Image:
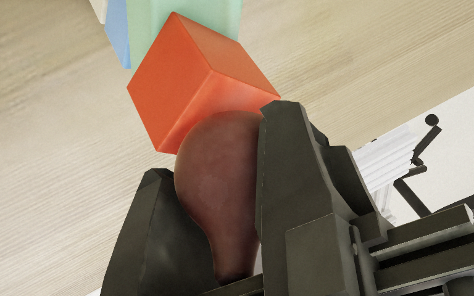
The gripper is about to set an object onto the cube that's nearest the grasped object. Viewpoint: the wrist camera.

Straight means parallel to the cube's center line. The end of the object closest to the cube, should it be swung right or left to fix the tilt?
It should be swung left.

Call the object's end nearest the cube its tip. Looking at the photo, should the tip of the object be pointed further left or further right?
It should be pointed further left.

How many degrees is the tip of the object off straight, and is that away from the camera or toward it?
11°, away from the camera

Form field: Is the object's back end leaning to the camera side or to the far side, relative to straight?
The back end leans 11° to the camera side.
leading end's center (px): (237, 146)
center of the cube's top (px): (221, 123)
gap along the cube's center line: 9.4 mm
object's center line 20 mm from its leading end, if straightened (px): (272, 202)
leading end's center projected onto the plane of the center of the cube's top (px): (223, 123)
